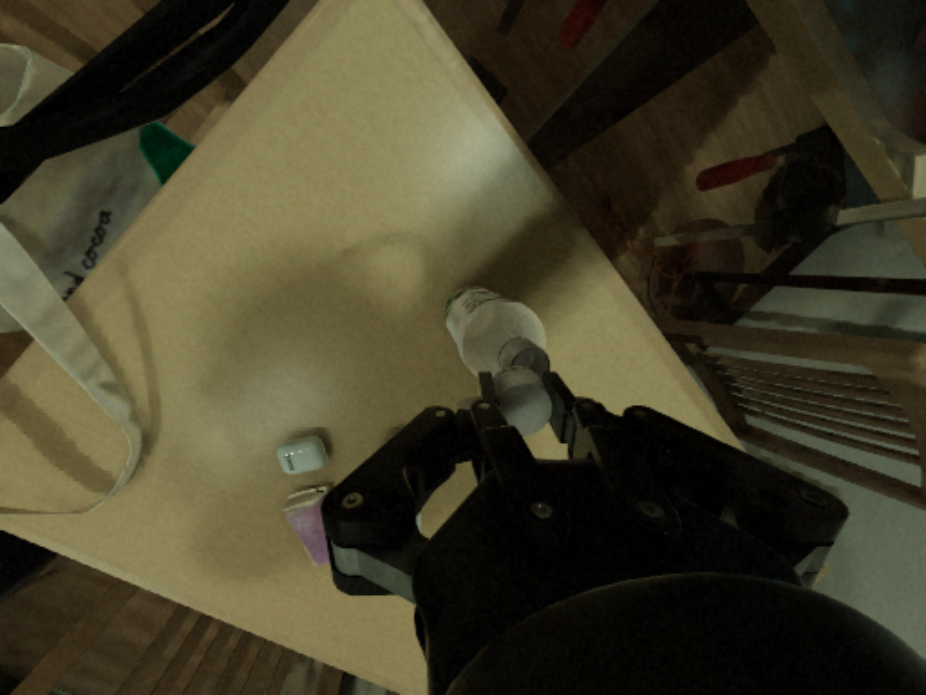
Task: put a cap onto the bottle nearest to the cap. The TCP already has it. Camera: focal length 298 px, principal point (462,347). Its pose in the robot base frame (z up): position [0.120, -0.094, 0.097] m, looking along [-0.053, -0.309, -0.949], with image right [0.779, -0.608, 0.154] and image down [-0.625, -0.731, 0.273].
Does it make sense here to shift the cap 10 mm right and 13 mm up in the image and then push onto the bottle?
No. Swing the cap's tail end 8° right, pivoting on its leading end. Then make that move, and slide it straight on.
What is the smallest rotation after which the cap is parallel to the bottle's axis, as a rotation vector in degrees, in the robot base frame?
[7, 6, 0]
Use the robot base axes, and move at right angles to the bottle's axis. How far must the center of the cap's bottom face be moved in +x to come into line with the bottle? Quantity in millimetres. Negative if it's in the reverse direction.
16
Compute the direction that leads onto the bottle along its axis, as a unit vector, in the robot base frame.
[0.00, 0.00, -1.00]
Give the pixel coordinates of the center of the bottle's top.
(530,368)
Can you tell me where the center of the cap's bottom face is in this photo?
(515,392)
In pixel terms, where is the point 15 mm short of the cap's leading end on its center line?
(520,403)
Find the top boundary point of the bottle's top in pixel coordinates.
(531,347)
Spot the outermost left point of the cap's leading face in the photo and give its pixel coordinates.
(487,392)
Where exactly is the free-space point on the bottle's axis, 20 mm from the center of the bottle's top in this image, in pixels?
(544,381)
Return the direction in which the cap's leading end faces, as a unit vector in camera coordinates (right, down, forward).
[-0.01, -0.25, 0.97]
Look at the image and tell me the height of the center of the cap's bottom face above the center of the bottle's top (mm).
5 mm
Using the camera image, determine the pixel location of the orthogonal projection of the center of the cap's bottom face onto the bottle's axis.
(533,371)
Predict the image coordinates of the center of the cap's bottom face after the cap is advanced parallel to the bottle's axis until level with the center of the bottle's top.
(512,389)
